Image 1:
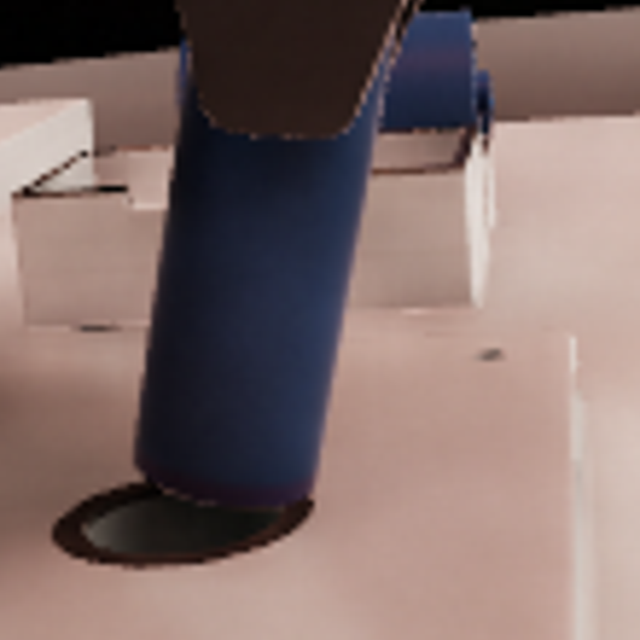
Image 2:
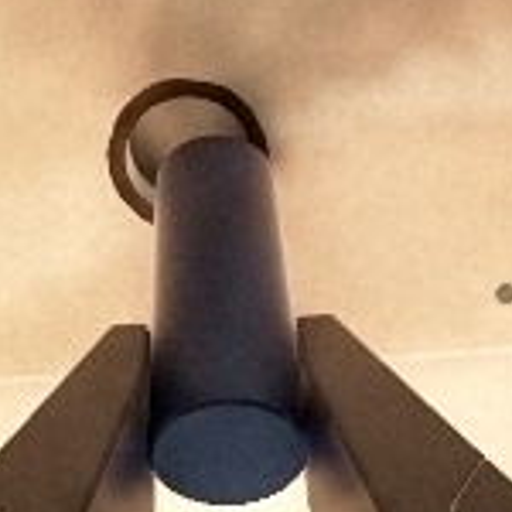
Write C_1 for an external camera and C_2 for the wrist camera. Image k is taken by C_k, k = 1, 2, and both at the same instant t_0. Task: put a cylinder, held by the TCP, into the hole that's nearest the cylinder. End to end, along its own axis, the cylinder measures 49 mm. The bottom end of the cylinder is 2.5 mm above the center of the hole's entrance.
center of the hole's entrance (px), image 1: [183, 516]
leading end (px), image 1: [223, 473]
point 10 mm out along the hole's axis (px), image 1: [169, 403]
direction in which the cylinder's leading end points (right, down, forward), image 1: [-0.17, 0.95, 0.26]
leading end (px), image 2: [215, 184]
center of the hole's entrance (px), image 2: [188, 158]
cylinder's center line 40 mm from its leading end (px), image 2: [225, 394]
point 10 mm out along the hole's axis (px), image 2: [187, 181]
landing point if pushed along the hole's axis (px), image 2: [215, 178]
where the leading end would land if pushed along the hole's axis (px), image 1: [227, 500]
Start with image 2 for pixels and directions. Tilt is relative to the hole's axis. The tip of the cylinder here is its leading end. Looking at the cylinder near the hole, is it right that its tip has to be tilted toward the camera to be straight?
No
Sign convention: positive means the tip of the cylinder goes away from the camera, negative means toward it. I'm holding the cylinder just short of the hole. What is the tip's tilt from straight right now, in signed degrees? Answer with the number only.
-15
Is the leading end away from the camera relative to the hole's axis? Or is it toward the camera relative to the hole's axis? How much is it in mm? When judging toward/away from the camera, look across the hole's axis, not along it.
away, 3.0 mm
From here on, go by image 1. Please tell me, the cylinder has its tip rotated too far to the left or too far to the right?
Too far to the left.
